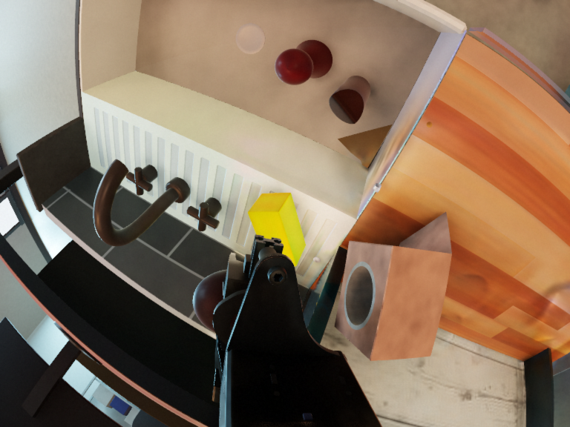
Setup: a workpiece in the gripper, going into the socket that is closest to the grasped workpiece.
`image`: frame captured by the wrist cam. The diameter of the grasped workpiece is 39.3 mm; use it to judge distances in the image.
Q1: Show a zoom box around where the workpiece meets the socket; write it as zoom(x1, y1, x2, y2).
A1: zoom(110, 147, 390, 427)
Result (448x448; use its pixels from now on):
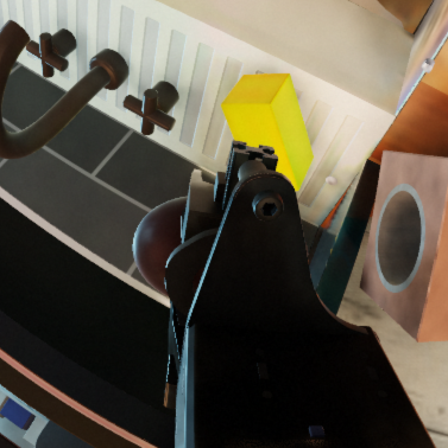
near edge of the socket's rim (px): (421, 238)
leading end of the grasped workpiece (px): (307, 254)
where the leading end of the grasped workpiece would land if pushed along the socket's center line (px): (411, 260)
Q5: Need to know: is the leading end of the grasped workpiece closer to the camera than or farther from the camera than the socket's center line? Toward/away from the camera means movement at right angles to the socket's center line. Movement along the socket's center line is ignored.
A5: closer
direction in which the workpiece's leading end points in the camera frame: [0.98, 0.09, 0.18]
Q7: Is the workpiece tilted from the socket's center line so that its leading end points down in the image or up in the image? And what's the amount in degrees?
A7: up, 4 deg
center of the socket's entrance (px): (397, 238)
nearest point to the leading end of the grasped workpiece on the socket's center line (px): (300, 229)
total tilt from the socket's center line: 4 deg
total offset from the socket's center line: 17 mm
